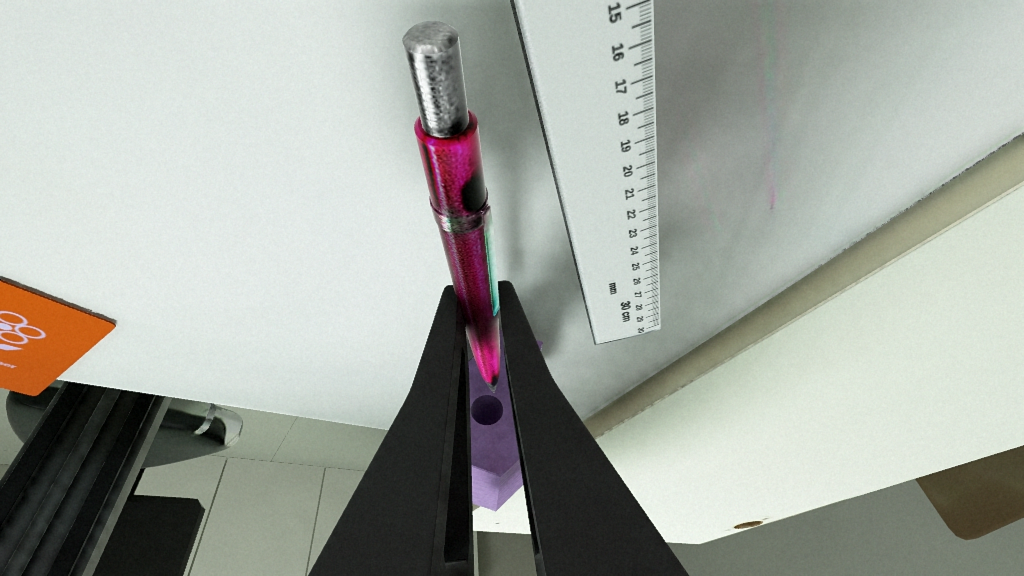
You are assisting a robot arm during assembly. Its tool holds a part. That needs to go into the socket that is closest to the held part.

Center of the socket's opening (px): (486, 409)
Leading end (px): (493, 391)
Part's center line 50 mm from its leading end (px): (485, 344)
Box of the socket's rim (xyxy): [470, 395, 503, 425]
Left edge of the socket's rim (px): (470, 408)
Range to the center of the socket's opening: 18.9 cm
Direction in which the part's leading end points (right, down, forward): [0.02, 0.50, 0.86]
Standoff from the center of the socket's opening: 7.1 mm
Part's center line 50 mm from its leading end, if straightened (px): (498, 317)
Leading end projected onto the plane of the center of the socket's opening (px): (493, 399)

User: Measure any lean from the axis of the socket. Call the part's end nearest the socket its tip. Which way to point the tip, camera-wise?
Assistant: Toward the camera.

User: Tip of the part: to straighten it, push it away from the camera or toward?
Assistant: Toward

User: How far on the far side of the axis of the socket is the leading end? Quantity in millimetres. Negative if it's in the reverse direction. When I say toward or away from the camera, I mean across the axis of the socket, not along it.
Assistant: 4.7

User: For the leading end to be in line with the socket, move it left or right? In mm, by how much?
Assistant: Left, 2.4 mm

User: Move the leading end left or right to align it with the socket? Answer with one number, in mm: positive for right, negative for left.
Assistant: -2.4

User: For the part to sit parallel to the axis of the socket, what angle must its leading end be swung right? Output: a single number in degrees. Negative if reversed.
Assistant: -4
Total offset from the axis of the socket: 5.3 mm
